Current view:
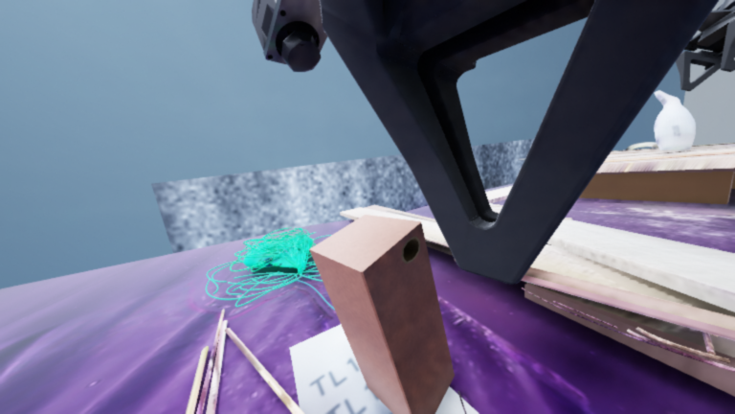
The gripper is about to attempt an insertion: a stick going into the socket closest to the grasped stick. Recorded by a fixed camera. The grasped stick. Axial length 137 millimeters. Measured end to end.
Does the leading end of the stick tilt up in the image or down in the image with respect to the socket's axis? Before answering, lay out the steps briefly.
Leading end at [457, 255]
30 mm back along its center line: [601, 293]
If it were straight, that would be at [602, 288]
The difference has a component of 4.7 px down in the image
At about 4.96 px/mm, that's 4.7 / 4.96 = 0.9 mm
Its tail end leans asin(0.9 / 30) = 2° that way, so its leading end points up in the image
=> Up
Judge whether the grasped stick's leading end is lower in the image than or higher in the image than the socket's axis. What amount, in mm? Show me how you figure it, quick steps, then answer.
Leading end at [457, 255], socket at [411, 249]
Gap along the axis ≈ 17.9 mm
Pushed straight in, it lands at [410, 244]
Its miss has a component of 4.7 px up in the image
Scale that way ≈ 2.72 px/mm
Offset = 4.7 / 2.72 = 1.7 mm
=> Higher, 1.7 mm
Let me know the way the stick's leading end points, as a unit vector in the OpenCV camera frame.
[-0.70, -0.10, 0.71]
